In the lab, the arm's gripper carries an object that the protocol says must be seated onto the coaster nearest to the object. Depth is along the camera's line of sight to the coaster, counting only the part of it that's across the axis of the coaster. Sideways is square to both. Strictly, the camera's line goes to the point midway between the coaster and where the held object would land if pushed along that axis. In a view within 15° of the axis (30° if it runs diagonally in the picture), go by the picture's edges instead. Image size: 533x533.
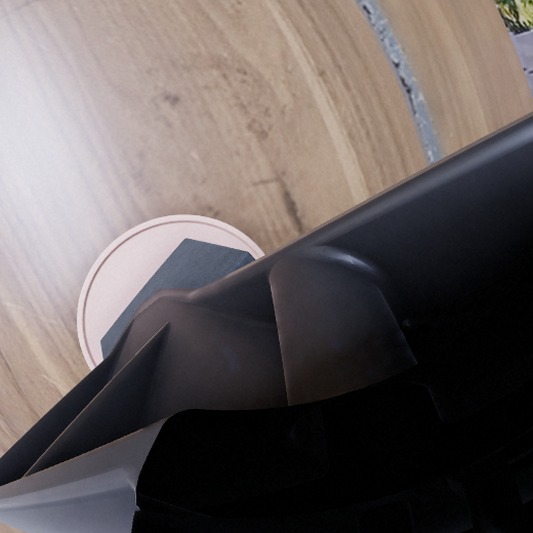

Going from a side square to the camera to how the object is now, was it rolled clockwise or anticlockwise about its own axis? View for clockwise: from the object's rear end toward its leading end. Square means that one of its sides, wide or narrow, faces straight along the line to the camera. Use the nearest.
anticlockwise

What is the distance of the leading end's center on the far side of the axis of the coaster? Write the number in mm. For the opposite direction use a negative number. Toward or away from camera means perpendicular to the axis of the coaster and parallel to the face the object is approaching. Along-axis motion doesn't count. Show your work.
Leading end at x=187, y=326, coaster at x=184, y=323
Gap along the axis ≈ 7.2 mm
Pushed straight on, it lands at x=184, y=321
Its miss has a component of 1.7 px nearer to the camera
Scale that way ≈ 2.14 px/mm
Offset = 1.7 / 2.14 = 0.8 mm
So: -0.8

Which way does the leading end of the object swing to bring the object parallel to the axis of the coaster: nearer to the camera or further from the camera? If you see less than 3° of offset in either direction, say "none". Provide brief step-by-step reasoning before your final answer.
If it were straight, the object would be seen about 20° from end-on
It's seen about 26° from end-on
Its rear end leans 26 - 20 = 6° further from the camera, so its leading end points nearer to the camera
So: further

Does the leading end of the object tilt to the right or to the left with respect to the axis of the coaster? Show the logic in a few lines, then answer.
Leading end at x=187, y=326
10 mm back along its center line: x=195, y=334
If it were straight, that would be at x=191, y=333
The difference has a component of 2.6 px to the right
At about 2.55 px/mm, that's 2.6 / 2.55 = 1.0 mm
Its rear end leans asin(1.0 / 10) = 6° that way, so its leading end points to the left
So: left
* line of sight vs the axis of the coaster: 19°
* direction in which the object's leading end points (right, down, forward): [-0.38, -0.32, 0.87]
